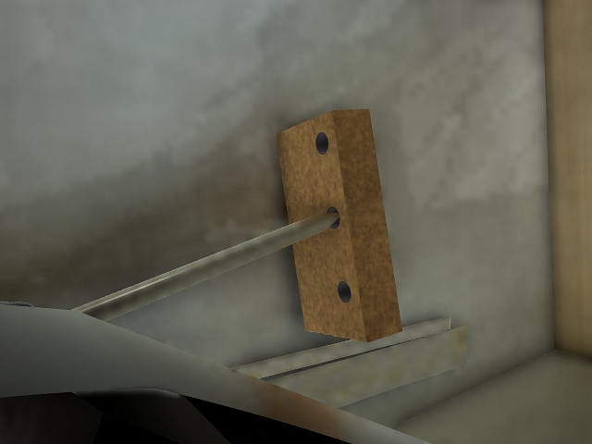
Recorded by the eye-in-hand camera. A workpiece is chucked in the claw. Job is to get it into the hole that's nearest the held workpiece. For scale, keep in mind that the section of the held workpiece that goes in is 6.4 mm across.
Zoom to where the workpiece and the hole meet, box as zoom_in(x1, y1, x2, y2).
zoom_in(280, 160, 410, 290)
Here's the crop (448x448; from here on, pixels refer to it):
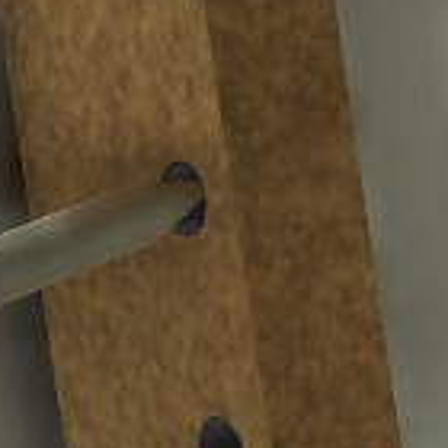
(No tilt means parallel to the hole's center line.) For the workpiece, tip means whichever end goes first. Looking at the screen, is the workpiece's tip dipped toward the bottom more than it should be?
No
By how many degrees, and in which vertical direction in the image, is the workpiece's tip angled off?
10.5° up
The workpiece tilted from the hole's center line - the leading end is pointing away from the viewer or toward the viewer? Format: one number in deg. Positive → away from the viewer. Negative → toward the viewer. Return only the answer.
0.4
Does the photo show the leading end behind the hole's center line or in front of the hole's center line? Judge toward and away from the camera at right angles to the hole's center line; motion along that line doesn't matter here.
in front
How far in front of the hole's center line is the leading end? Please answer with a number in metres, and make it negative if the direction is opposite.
0.0047
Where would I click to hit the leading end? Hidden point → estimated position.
(198, 190)
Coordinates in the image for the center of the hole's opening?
(183, 199)
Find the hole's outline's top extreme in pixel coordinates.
(177, 164)
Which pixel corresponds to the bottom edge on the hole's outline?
(188, 233)
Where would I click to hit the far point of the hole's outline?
(163, 202)
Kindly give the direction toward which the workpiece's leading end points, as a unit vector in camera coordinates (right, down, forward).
[0.79, -0.31, 0.52]
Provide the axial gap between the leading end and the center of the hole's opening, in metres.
0.0012
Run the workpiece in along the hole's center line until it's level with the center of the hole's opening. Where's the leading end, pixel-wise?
(208, 189)
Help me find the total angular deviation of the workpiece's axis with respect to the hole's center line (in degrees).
10.5
